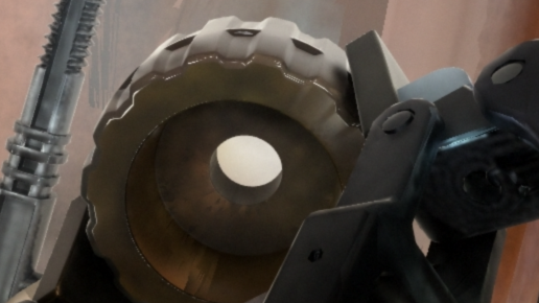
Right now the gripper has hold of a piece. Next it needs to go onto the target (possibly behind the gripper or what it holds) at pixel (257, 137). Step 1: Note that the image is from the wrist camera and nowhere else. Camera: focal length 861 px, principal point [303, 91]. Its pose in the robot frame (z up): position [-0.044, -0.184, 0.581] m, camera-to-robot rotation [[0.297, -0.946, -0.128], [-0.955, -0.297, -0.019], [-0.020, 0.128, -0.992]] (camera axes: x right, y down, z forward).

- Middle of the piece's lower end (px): [251, 152]
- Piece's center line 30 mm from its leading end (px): [234, 203]
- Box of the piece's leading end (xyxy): [113, 15, 390, 279]
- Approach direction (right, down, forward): [0.02, -0.13, 0.99]
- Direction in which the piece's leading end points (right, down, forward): [0.05, -0.25, 0.97]
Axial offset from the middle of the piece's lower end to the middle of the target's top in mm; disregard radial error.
Can't tell exactly from nearly end-on: roughly 0 to 10 mm. A side view would help.
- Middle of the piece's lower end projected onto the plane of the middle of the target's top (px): [253, 147]
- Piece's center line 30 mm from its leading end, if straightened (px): [238, 184]
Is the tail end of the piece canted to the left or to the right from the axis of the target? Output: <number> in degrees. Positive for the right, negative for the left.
-1
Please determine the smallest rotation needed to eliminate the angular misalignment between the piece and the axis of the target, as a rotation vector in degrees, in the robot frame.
[-1, 7, 0]
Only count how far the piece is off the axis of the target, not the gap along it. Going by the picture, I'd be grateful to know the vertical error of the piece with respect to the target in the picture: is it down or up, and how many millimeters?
Down, 2 mm
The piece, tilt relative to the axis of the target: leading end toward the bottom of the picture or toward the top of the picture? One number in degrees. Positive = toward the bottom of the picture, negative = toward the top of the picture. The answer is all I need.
-7
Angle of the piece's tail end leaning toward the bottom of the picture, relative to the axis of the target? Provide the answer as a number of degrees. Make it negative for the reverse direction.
7
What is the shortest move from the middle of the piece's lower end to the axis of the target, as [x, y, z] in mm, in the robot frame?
[2.5, -0.2, 0.0]
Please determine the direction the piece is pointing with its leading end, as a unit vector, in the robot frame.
[0.12, 0.01, -0.99]
